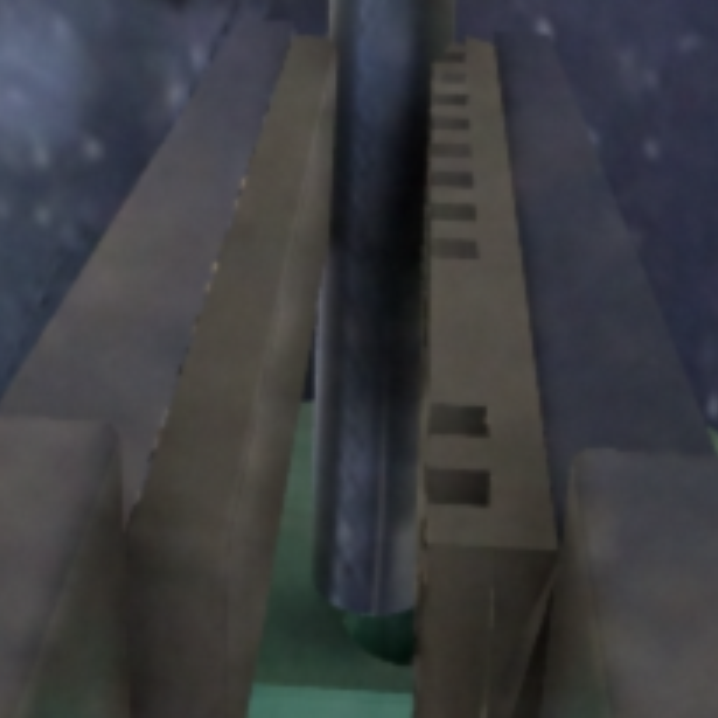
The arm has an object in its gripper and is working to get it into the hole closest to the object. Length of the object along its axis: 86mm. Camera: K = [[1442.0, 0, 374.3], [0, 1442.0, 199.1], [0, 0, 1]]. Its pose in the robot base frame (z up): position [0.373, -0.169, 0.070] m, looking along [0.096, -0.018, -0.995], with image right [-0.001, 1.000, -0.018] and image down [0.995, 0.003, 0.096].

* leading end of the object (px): (371, 587)
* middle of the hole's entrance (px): (412, 626)
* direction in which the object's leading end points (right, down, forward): [-0.04, 0.99, 0.11]
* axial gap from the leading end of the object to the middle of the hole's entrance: 2 mm
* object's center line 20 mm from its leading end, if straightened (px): (388, 288)
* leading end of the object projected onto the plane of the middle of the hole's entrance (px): (369, 622)
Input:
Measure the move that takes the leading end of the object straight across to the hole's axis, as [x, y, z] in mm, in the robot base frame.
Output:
[0.2, 2.8, 0.1]
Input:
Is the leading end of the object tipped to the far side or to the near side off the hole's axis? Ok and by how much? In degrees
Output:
far side, 1°
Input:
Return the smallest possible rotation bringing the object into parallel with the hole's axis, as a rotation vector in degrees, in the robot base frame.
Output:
[0, -1, -1]
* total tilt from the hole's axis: 1°
